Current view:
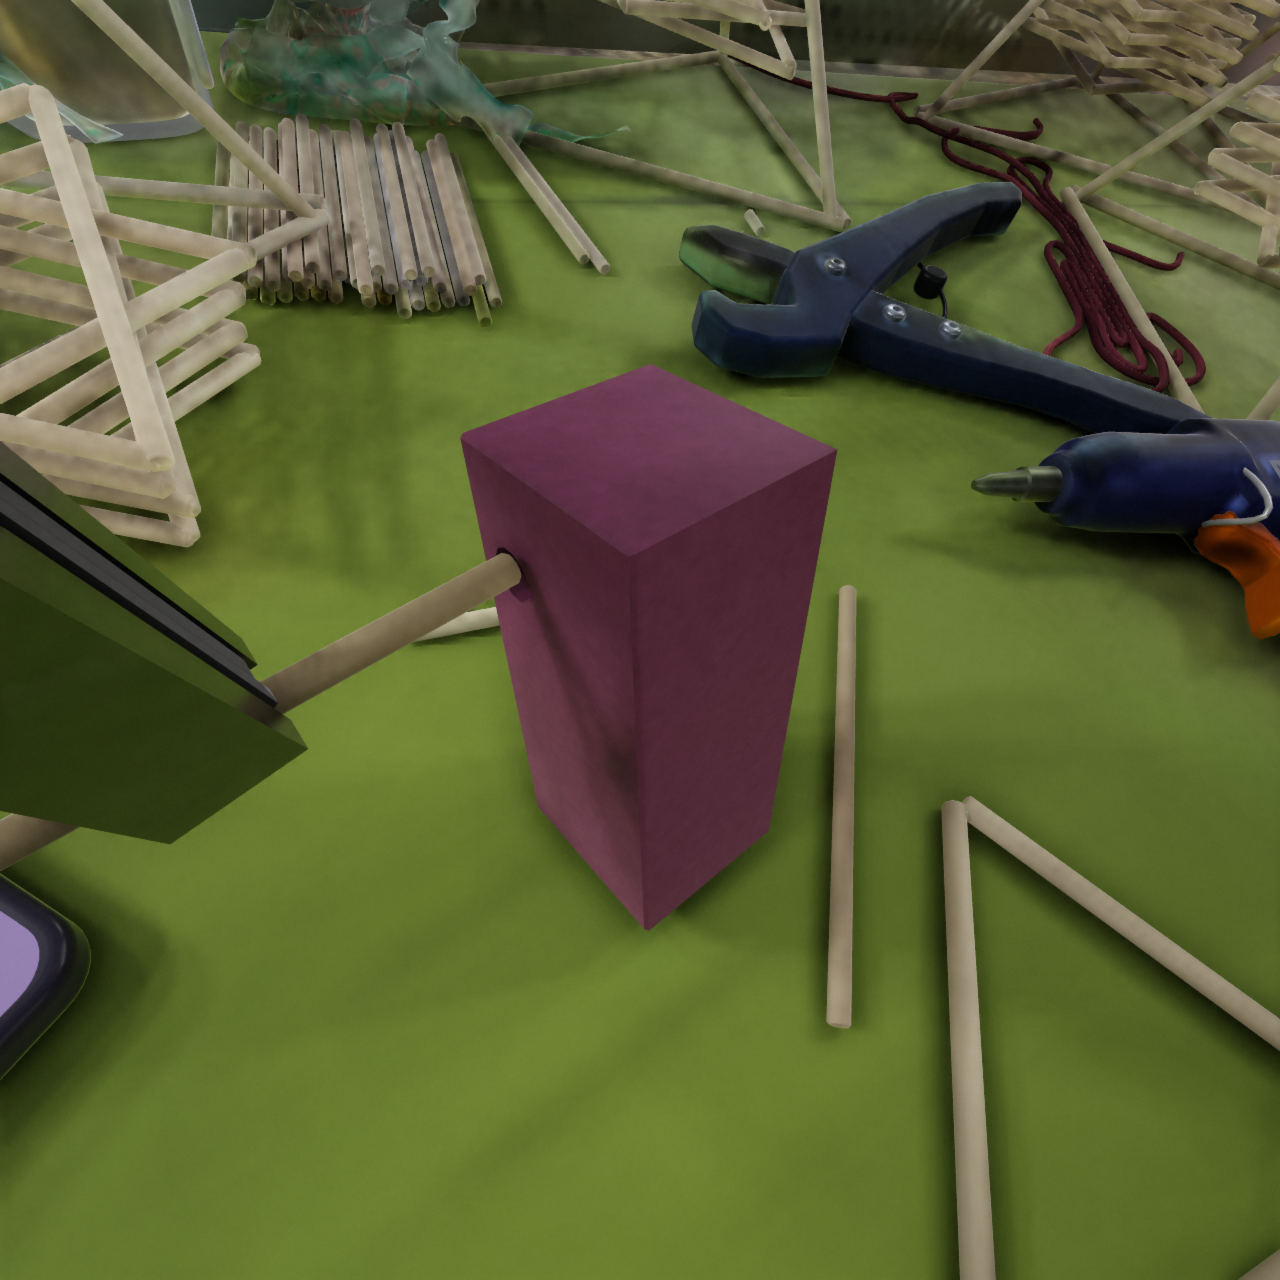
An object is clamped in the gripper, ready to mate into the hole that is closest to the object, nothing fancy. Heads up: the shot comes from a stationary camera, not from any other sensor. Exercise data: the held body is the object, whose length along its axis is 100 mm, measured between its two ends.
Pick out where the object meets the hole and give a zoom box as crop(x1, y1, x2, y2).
crop(240, 370, 650, 780)
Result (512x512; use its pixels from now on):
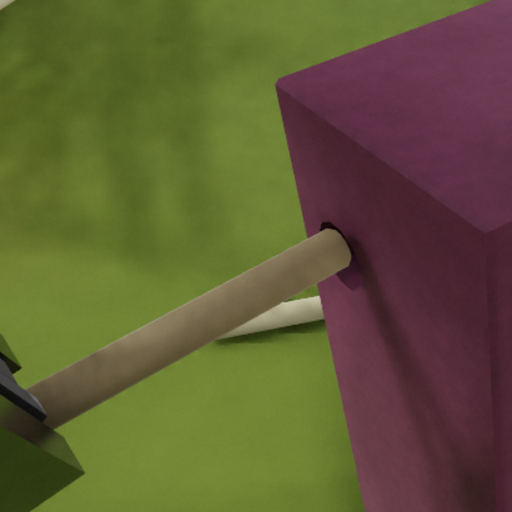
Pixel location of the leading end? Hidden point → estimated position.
(341, 244)
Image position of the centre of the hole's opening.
(340, 256)
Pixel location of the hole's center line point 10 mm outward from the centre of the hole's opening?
(255, 298)
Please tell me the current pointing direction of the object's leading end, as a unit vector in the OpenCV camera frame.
[0.78, -0.50, 0.38]
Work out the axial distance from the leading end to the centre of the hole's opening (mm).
1.2 mm
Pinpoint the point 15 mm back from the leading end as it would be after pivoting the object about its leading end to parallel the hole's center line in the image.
(202, 311)
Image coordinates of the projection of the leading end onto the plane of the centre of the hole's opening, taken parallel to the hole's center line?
(352, 239)
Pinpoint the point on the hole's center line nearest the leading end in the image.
(330, 261)
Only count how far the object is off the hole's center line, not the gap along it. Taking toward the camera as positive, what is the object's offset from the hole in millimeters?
5.0 mm
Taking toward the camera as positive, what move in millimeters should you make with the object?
-5.0 mm
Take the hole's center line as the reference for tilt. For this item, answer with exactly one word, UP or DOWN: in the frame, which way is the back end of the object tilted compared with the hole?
DOWN
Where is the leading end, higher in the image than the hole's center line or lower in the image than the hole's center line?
Higher
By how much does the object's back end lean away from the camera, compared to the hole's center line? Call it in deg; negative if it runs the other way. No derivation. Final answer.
+4
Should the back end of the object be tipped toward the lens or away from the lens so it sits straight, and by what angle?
Toward the lens, 4°
